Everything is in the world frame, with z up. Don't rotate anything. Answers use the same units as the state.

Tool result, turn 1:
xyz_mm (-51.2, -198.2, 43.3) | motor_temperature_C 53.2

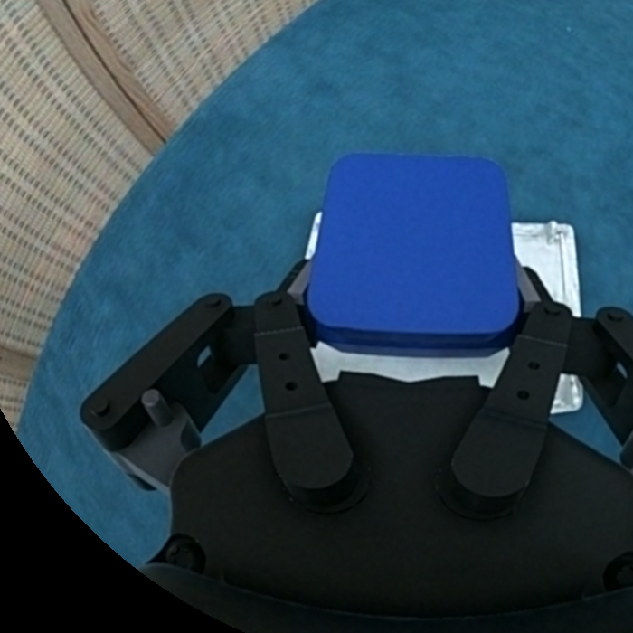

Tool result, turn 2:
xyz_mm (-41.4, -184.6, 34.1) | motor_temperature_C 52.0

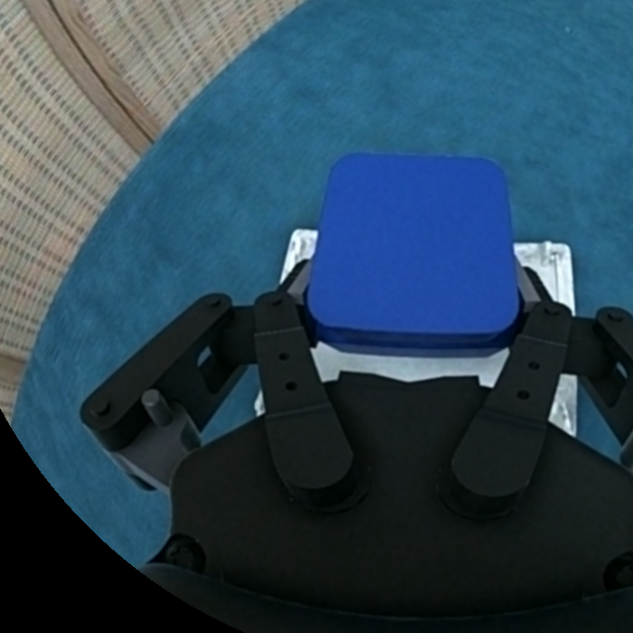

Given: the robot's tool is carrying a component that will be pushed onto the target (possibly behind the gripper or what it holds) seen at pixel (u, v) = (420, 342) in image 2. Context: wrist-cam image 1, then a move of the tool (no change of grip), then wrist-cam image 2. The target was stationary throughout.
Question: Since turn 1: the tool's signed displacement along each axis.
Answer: (9.8, 13.6, -9.2)
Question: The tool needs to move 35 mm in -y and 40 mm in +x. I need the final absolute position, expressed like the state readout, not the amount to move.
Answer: (-1.4, -219.6, 34.1)
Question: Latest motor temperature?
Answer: 52.0 C
